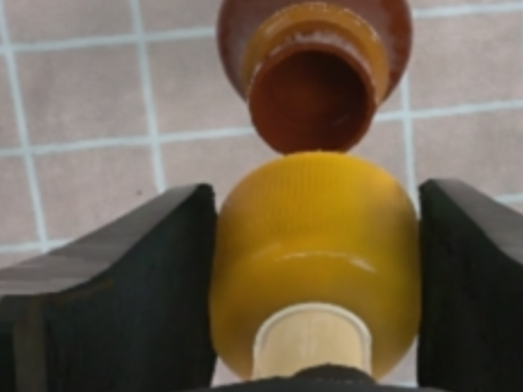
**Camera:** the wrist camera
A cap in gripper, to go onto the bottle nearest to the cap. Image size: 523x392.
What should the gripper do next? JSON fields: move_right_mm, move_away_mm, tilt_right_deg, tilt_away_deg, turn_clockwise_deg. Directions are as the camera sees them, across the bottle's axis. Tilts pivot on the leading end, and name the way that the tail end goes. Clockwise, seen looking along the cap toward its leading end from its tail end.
{"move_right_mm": -1.6, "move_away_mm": -10.6, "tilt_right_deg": 0, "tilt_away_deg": -13, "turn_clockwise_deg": 0}
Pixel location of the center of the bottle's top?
(312, 103)
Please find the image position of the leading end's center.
(318, 232)
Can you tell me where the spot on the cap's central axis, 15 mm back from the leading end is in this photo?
(317, 305)
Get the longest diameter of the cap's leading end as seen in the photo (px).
203 px
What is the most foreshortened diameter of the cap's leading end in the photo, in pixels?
157 px
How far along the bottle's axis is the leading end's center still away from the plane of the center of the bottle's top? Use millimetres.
30.0 mm
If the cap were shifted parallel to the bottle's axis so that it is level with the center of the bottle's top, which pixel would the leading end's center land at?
(319, 154)
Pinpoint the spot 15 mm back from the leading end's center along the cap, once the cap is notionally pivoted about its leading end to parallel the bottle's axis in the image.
(317, 285)
